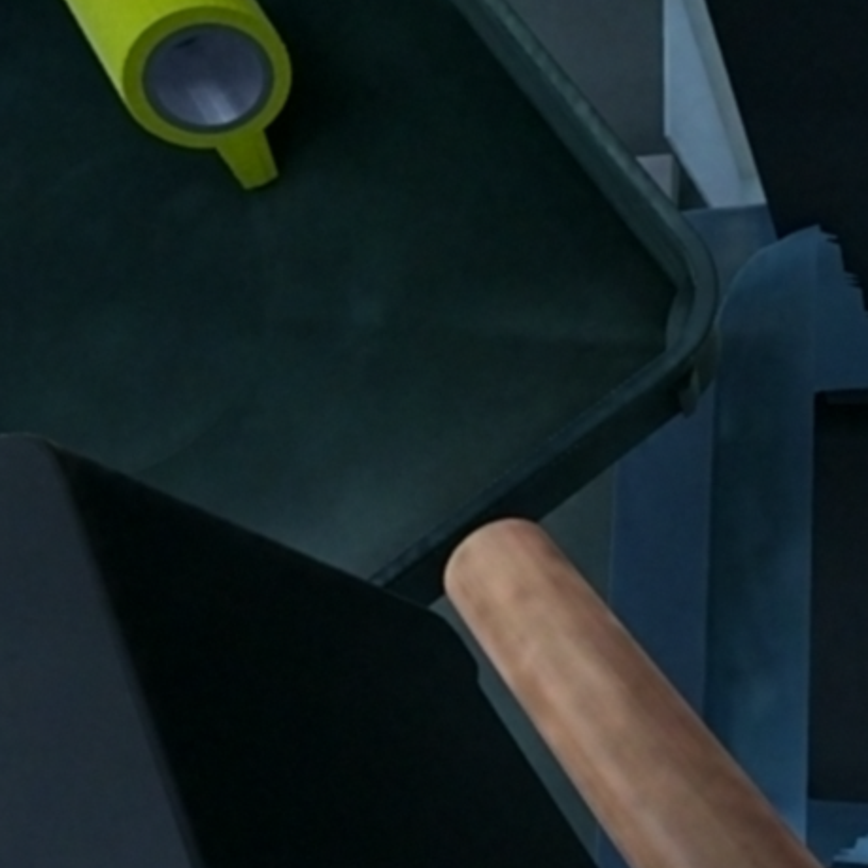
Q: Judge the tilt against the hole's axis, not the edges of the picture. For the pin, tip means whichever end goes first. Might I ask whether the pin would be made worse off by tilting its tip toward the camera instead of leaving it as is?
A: No
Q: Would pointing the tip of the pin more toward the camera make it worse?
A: No
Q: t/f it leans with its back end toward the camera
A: true
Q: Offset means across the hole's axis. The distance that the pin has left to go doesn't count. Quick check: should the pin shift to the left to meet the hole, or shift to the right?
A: It should shift to the right.
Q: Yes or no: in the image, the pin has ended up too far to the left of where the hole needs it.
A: Yes
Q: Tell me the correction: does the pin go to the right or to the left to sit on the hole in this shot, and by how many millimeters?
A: To the right, 1.9 millimeters
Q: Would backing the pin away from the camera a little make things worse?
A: Yes
